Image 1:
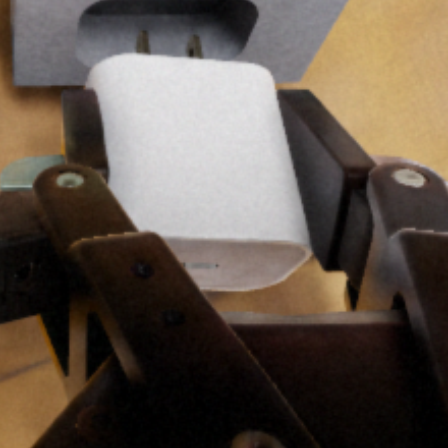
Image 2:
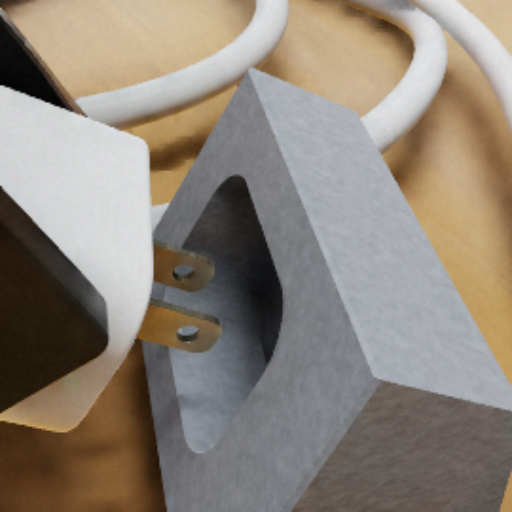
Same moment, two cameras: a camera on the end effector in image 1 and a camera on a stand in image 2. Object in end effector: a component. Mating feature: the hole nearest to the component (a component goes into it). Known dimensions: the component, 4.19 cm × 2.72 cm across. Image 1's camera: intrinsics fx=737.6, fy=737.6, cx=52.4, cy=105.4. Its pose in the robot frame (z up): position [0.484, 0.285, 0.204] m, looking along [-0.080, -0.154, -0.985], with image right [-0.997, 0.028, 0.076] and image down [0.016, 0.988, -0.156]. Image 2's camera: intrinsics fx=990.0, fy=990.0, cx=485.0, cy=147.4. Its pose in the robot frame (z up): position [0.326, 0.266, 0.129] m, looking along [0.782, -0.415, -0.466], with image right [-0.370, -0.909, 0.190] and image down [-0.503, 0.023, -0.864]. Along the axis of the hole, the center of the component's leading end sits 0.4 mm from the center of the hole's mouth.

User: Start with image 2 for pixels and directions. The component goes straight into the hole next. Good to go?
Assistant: Not yet. Twist the component 5.7 deg counterclockwise, as seen from its tail end. Move the component 0.7 mm up in the image. Then guide it straight in.
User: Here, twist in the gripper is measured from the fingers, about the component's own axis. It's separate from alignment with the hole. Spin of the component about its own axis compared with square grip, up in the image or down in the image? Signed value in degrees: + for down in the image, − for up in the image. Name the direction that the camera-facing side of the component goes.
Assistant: +8.2
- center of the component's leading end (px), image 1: [166, 37]
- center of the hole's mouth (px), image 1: [164, 34]
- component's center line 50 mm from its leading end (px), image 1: [193, 229]
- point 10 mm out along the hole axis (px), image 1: [170, 68]
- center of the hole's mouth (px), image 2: [216, 303]
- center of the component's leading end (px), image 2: [213, 307]
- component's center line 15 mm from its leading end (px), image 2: [114, 278]
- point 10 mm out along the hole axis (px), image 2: [152, 286]
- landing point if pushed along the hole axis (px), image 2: [215, 307]
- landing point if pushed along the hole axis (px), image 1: [166, 36]
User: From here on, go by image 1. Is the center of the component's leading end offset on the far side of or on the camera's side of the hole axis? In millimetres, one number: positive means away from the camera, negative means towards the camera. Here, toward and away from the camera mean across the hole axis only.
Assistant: +0.6
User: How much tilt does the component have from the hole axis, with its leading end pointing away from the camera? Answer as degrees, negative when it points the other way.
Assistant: +1.4
